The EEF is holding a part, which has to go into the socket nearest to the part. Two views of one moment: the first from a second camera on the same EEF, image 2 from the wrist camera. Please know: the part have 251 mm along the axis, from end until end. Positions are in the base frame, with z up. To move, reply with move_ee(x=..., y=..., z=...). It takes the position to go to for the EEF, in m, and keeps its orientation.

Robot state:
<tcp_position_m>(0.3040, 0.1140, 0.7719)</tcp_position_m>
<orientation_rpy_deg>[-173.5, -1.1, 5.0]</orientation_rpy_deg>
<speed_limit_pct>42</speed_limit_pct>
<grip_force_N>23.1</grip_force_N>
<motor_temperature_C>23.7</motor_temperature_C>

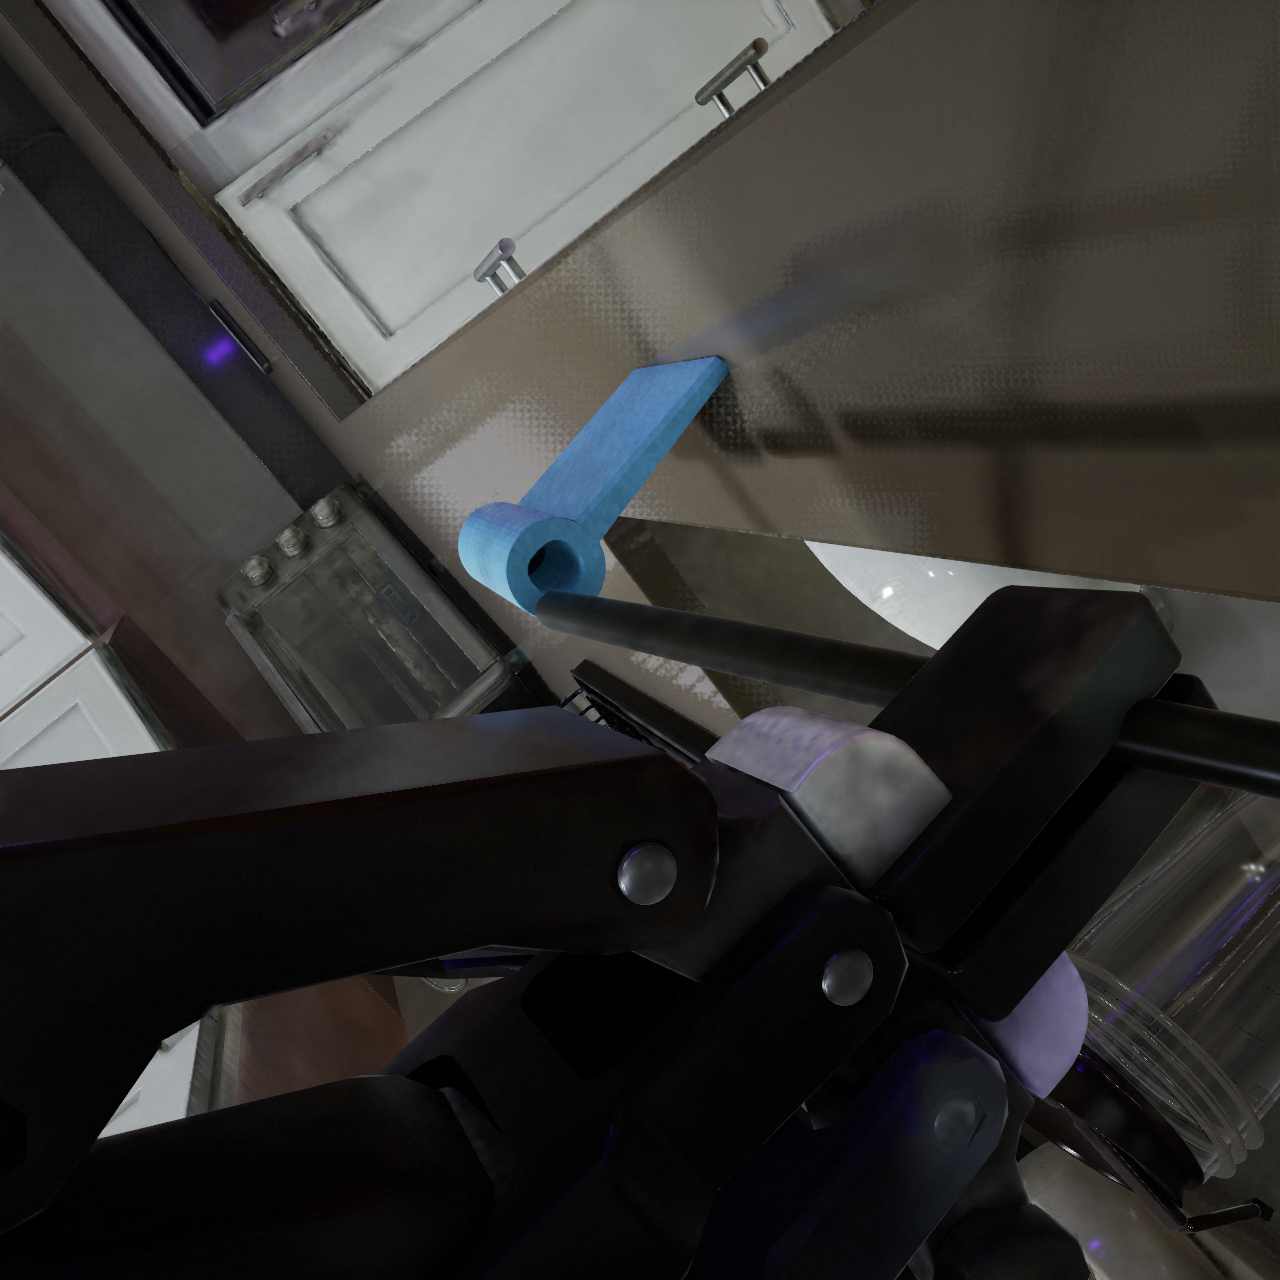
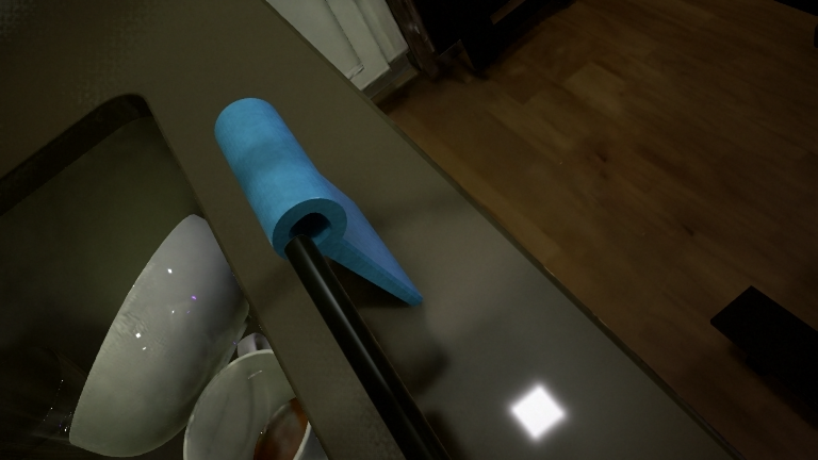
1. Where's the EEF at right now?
(0.3040, 0.1140, 0.7719)
